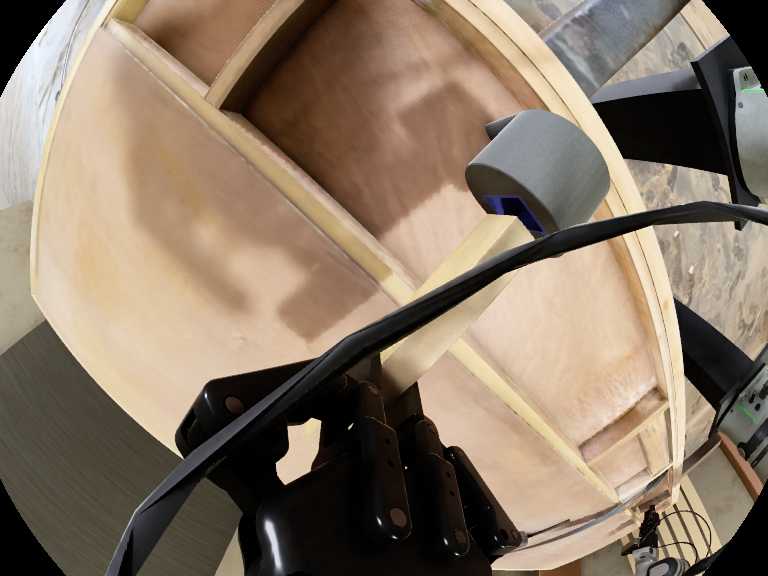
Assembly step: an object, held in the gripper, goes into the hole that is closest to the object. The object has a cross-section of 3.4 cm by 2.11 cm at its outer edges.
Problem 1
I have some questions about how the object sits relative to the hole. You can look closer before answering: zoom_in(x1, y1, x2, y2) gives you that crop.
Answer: zoom_in(350, 120, 580, 350)
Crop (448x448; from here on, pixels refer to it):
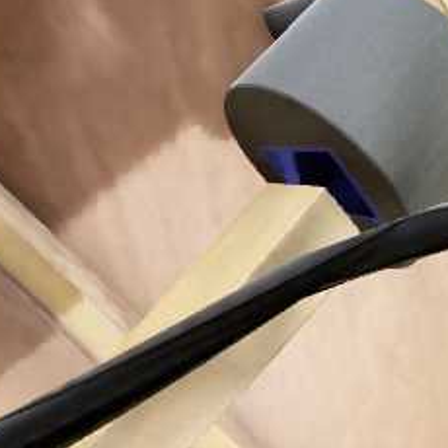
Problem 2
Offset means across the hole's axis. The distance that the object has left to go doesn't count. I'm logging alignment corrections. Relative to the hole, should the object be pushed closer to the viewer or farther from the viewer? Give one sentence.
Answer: It should be pushed closer to the viewer.
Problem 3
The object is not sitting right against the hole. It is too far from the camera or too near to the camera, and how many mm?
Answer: Too far from the camera, by 2.4 mm.
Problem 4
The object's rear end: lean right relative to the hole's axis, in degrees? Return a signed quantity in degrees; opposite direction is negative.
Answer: 1.1
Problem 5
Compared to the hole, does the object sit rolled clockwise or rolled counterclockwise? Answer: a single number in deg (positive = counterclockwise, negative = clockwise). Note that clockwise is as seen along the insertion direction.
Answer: 2.1
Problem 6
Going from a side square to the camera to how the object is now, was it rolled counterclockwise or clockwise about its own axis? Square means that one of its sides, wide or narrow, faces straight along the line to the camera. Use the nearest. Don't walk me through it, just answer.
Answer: clockwise
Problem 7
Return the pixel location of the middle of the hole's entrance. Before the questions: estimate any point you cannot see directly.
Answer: [316, 181]
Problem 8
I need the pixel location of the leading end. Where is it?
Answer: [315, 210]
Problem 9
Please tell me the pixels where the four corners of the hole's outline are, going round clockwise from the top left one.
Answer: [262, 151], [328, 151], [376, 218], [307, 205]
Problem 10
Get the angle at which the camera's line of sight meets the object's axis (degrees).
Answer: 71.8 degrees
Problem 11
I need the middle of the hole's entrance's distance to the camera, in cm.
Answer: 16.4 cm
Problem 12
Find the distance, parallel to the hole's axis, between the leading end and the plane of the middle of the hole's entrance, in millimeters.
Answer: 5.7 mm
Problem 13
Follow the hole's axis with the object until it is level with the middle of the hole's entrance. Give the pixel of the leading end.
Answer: [328, 196]
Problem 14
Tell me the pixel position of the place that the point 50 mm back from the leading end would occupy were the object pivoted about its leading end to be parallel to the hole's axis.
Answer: [194, 342]
